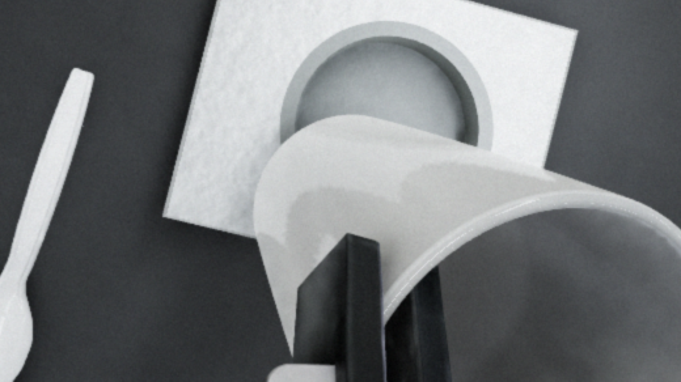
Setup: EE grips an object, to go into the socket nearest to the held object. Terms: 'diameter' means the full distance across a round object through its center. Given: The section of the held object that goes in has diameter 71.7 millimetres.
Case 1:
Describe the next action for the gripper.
Tilt the object's back end 11.2 deg left and 11.5 deg up in the image, pivoting on its leading end. Move the object 18.7 mm right and 28.5 mm up in the image. Then slide it straight in.
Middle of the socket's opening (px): [387, 129]
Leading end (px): [345, 206]
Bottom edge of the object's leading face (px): [340, 294]
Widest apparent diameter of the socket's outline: 186 px
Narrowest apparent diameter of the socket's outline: 183 px
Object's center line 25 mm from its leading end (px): [367, 228]
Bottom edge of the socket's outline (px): [387, 221]
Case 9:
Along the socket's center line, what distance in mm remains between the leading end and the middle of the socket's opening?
Unclear when looking along the axis: roughly 0 to 26 mm. A look from the side would help.
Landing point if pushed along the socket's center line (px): [340, 201]
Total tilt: 16.1 deg
